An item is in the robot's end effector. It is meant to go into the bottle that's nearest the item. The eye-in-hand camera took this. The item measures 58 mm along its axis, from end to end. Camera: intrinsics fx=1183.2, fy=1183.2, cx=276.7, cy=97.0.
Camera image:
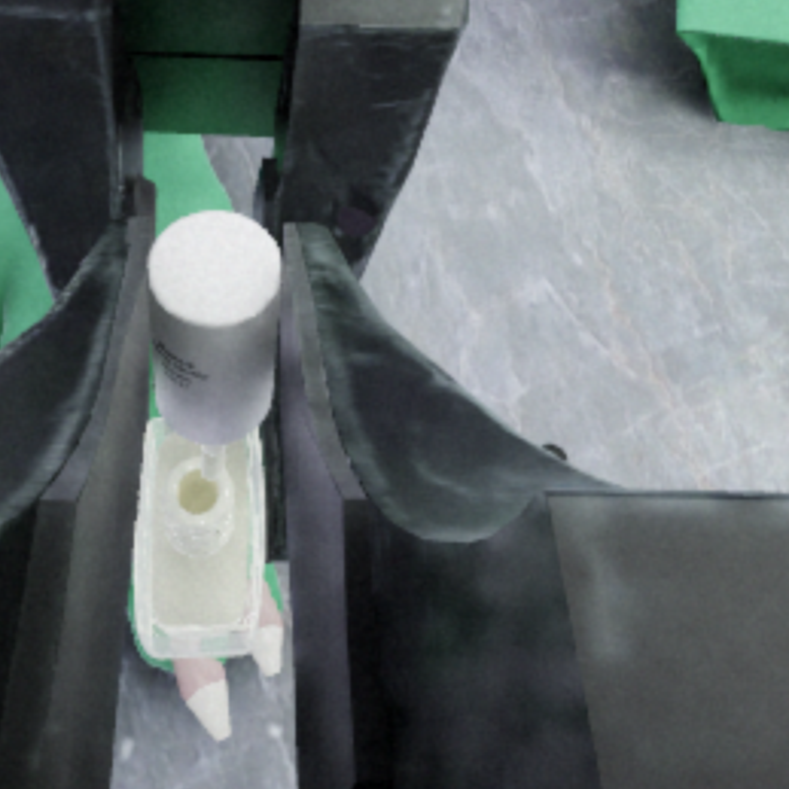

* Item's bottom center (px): (213, 473)
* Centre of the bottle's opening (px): (197, 490)
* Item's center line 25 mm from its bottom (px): (213, 397)
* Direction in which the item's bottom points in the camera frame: [-0.04, 0.65, 0.76]
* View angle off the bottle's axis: 18°
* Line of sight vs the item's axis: 23°
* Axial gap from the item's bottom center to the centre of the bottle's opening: 7.9 mm
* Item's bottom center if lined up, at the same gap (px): (197, 473)
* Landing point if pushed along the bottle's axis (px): (213, 490)

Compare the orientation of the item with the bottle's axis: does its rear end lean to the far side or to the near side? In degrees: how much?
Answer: 4° to the far side

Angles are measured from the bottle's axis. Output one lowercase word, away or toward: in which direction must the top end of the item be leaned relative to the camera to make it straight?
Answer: toward

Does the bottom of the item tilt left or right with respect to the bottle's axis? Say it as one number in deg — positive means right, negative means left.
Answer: 0
